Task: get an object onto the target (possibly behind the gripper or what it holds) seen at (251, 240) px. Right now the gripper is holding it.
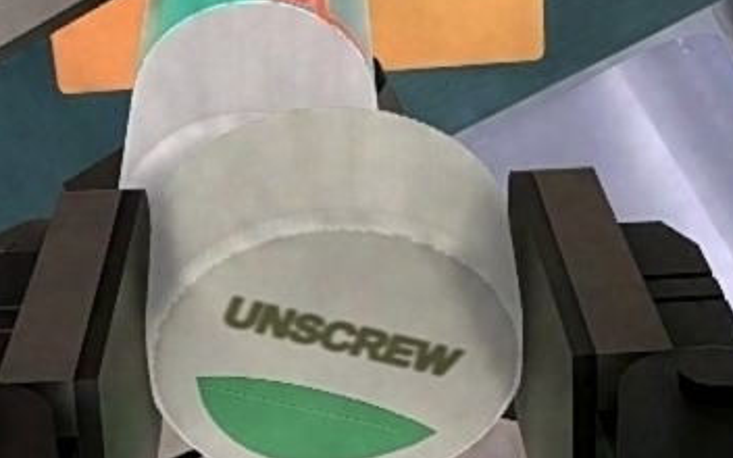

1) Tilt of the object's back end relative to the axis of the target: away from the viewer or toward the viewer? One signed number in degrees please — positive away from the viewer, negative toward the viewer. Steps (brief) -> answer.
If it were straight, the object would be seen about 32° from end-on
It's seen about 42° from end-on
Its back end leans 42 - 32 = 10° away from the viewer, so its leading end points toward the viewer
Answer: 10
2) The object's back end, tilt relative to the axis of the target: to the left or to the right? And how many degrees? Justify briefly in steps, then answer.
Leading end at (331, 249)
10 mm back along its center line: (334, 332)
If it were straight, that would be at (333, 315)
The difference has a component of 1.8 px to the right
At about 12.26 px/mm, that's 1.8 / 12.26 = 0.1 mm
Its back end leans asin(0.1 / 10) = 1° that way, so its leading end points to the left
Answer: 1° right
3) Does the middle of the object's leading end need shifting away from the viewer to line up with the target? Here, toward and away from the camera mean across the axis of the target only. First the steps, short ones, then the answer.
Leading end at (331, 249), target at (251, 240)
Gap along the axis ≈ 5.0 mm
Pushed straight on, it lands at (330, 219)
Its miss has a component of 21.0 px toward the viewer
Scale that way ≈ 9.66 px/mm
Offset = 21.0 / 9.66 = 2.2 mm
Answer: Yes
